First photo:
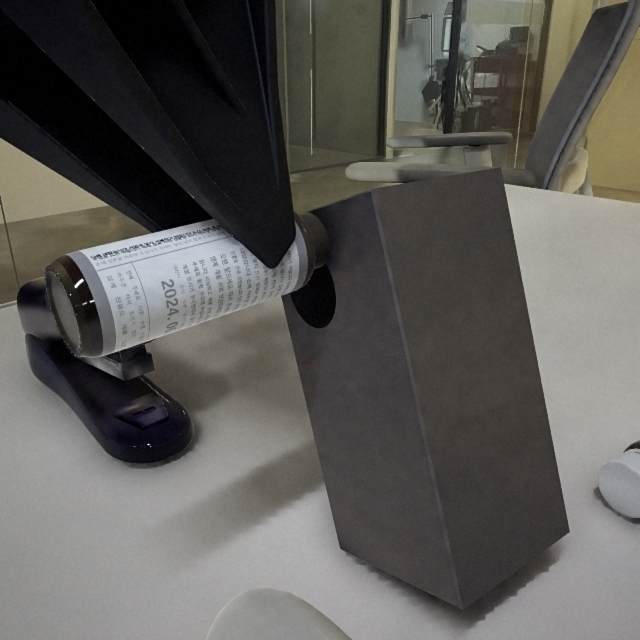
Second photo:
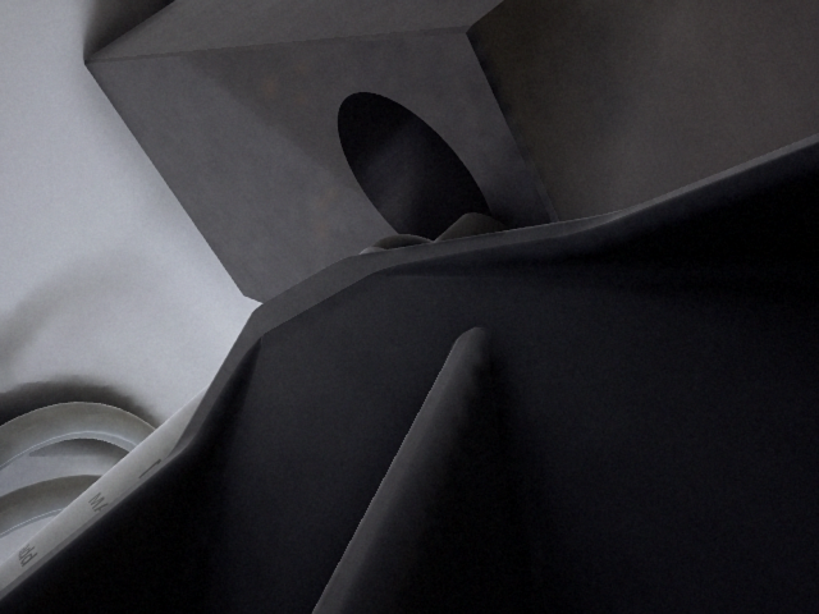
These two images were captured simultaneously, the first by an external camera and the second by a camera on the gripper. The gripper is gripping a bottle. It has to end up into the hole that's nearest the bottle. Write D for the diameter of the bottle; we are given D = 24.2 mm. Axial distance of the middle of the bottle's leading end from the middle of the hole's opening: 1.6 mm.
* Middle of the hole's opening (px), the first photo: [310, 287]
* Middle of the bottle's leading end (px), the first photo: [311, 240]
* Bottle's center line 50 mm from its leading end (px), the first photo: [147, 287]
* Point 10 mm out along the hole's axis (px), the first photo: [282, 295]
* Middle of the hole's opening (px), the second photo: [414, 187]
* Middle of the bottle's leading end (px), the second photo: [512, 272]
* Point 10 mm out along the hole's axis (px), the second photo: [351, 240]
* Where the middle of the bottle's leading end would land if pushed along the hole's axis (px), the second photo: [522, 263]
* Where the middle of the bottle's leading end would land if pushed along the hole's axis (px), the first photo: [315, 239]

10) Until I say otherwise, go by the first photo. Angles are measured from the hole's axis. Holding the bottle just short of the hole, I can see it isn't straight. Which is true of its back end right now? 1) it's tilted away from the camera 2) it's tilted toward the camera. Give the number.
2

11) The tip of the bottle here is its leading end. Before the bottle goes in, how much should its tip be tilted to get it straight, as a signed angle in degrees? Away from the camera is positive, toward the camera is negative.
-2°

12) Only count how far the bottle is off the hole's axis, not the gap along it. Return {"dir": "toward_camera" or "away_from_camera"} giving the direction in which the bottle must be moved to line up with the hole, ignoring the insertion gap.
{"dir": "away_from_camera"}

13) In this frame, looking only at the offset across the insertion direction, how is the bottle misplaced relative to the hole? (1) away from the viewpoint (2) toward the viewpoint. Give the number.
2

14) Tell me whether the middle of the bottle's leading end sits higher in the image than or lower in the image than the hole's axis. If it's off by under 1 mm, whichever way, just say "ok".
Higher

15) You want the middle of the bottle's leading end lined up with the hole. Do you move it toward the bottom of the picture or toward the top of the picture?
Down
